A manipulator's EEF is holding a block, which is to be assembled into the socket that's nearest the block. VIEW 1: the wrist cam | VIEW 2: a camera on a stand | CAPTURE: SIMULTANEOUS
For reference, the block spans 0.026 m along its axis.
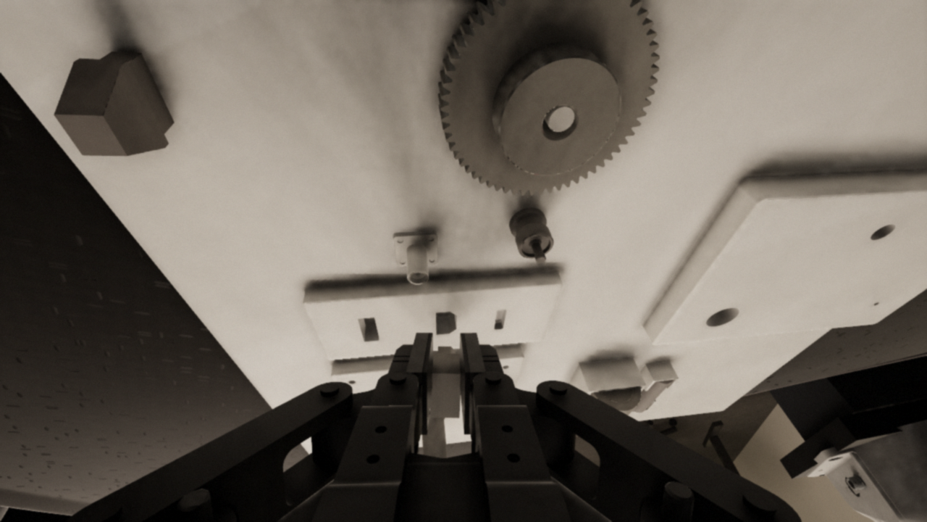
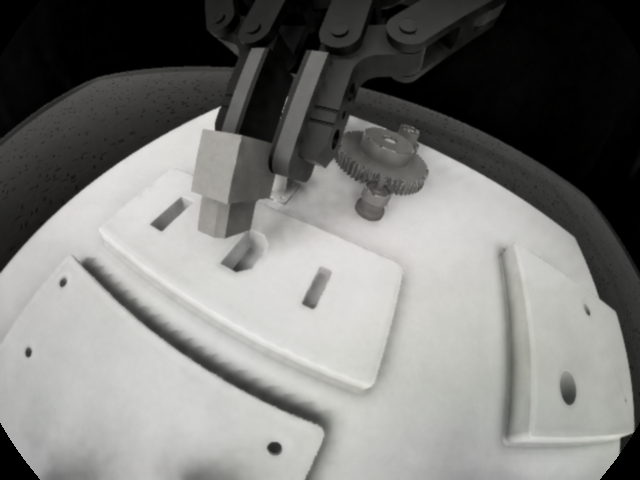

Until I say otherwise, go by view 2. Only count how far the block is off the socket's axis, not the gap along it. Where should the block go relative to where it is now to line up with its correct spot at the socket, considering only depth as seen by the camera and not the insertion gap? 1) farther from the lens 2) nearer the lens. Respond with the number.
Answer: 1

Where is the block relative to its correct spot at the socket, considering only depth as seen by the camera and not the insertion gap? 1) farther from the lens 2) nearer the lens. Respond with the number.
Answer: 2

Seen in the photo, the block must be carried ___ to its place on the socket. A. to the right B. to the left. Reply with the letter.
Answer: A

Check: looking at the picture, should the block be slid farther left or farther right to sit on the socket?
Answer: Farther right

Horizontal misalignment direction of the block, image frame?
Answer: left

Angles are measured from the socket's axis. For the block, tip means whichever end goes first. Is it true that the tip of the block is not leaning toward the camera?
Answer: No

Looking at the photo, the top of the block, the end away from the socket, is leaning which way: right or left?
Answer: right

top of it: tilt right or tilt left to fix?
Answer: left
